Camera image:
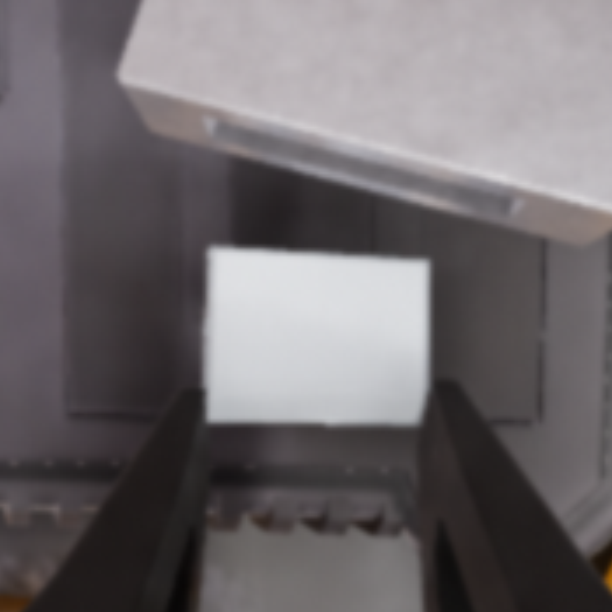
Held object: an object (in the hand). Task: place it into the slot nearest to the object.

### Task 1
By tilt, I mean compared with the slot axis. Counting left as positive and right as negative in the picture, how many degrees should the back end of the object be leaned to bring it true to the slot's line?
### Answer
14°
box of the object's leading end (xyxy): [208, 246, 429, 262]
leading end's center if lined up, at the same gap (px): (345, 223)
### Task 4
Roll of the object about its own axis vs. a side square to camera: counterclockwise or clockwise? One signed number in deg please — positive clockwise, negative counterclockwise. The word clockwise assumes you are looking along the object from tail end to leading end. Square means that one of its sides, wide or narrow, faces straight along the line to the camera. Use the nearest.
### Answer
14
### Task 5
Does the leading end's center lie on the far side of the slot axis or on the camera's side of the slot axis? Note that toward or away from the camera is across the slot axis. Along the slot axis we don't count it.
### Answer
far side
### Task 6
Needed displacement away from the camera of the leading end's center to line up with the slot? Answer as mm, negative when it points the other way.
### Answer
-21
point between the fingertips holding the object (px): (315, 415)
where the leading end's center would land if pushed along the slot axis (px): (333, 211)
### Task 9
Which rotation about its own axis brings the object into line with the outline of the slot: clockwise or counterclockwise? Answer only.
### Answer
counterclockwise
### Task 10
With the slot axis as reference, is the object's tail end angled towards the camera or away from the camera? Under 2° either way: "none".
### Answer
none
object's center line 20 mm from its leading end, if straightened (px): (276, 414)
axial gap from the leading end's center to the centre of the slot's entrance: 6 mm
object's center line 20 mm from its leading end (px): (317, 420)
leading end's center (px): (321, 255)
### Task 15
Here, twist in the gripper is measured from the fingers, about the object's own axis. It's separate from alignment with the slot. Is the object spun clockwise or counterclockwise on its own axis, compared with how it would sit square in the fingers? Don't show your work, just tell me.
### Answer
clockwise
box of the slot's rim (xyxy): [202, 116, 526, 217]
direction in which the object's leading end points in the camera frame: [0.03, -0.99, 0.14]
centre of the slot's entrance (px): (360, 168)
